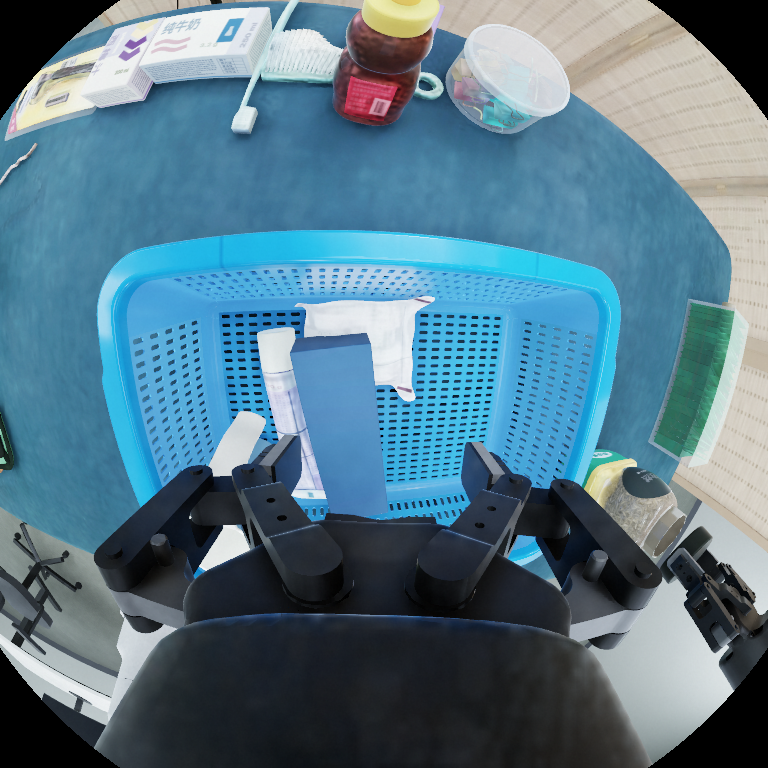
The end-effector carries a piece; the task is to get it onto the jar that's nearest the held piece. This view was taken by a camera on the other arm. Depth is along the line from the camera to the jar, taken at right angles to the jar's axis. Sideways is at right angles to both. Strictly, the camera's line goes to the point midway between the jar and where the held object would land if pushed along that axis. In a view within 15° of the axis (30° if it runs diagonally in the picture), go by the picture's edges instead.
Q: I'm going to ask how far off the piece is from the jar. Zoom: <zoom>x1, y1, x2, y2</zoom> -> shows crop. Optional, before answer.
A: <zoom>620, 470, 730, 580</zoom>
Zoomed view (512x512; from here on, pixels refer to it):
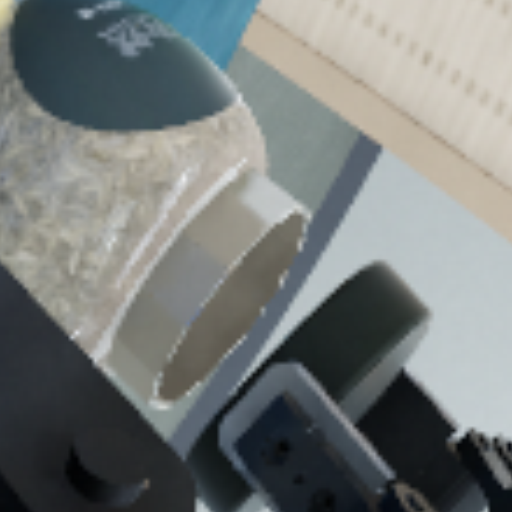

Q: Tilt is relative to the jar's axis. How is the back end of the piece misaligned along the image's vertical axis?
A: Tilted down

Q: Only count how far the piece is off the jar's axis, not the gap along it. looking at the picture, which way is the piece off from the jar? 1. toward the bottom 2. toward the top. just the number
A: 1

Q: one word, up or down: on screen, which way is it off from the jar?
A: down

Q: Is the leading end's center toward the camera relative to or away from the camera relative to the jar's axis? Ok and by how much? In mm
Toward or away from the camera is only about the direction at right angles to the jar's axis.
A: Can't tell exactly from this view: probably between 14 mm toward and 7 mm away. A closer look or another angle would help.
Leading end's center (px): (283, 367)
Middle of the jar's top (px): (234, 309)
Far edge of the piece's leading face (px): (298, 379)
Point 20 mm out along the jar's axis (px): (290, 359)
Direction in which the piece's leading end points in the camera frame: [-0.14, -0.42, 0.90]
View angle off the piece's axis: 80.8°
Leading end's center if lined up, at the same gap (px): (293, 362)
